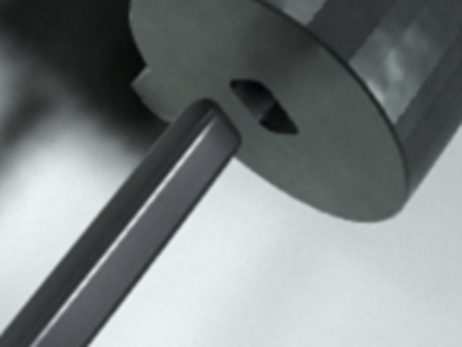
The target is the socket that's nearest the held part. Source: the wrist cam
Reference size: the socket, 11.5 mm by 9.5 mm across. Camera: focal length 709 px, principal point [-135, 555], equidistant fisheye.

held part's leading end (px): [222, 114]
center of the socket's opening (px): [263, 107]
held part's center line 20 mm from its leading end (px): [148, 207]
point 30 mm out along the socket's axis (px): [153, 242]
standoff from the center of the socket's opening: 6 mm
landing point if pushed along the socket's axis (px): [244, 88]
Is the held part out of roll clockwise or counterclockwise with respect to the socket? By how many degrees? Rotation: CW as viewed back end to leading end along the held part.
6 deg clockwise
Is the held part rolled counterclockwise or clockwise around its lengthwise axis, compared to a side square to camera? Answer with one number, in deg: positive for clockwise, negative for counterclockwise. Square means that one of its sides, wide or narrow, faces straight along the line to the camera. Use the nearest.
+33
